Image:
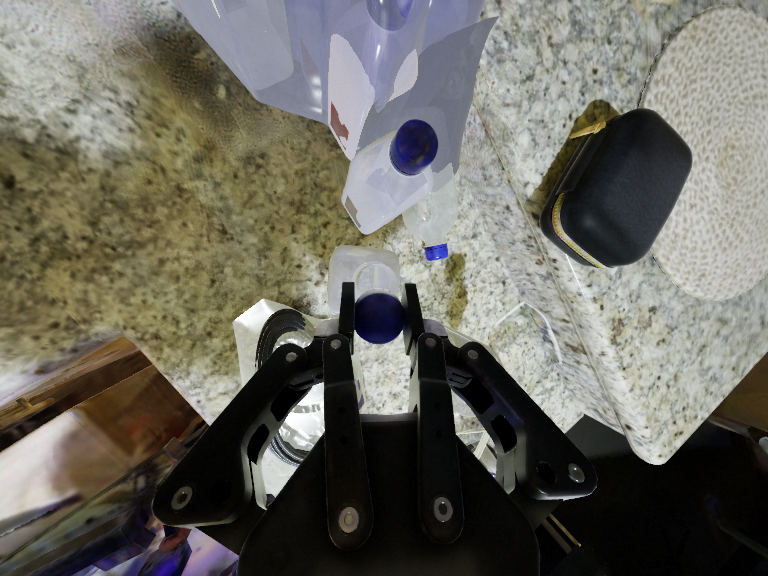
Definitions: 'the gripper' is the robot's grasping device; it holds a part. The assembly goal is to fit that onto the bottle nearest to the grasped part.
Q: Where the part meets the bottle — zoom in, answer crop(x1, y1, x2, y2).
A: crop(280, 190, 440, 350)
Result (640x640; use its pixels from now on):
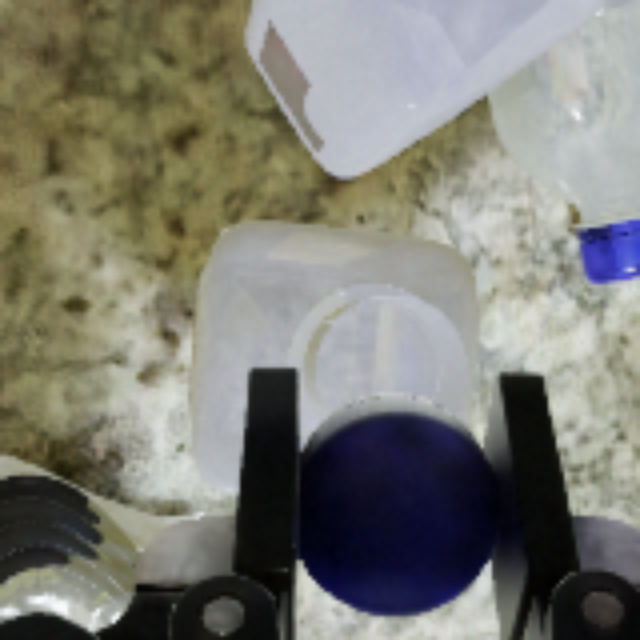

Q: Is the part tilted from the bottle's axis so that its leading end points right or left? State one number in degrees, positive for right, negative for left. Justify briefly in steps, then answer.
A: Leading end at (390, 488)
20 mm back along its center line: (398, 527)
If it were straight, that would be at (422, 513)
The difference has a component of 23.9 px left
At about 7.06 px/mm, that's 23.9 / 7.06 = 3.4 mm
Its rear end leans asin(3.4 / 20) = 10° that way, so its leading end points right
Answer: +10

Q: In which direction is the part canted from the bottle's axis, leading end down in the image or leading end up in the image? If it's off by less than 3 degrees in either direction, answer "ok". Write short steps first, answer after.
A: Leading end at (390, 488)
20 mm back along its center line: (398, 527)
If it were straight, that would be at (422, 513)
The difference has a component of 13.5 px down in the image
At about 7.17 px/mm, that's 13.5 / 7.17 = 1.9 mm
Its rear end leans asin(1.9 / 20) = 5° that way, so its leading end points up in the image
Answer: up

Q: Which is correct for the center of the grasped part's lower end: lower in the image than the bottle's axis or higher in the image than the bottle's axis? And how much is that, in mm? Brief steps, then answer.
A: Leading end at (390, 488), bottle at (393, 373)
Gap along the axis ≈ 9.1 mm
Pushed straight on, it lands at (378, 479)
Its miss has a component of 105.7 px down in the image
Scale that way ≈ 5.96 px/mm
Offset = 105.7 / 5.96 = 17.7 mm
Answer: 17.7 mm lower

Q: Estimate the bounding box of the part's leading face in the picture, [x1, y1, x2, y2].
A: [293, 392, 486, 581]

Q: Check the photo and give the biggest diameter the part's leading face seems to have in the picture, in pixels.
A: 195

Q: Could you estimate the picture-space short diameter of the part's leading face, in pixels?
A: 187

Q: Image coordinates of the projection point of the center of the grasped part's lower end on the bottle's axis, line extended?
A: (406, 376)
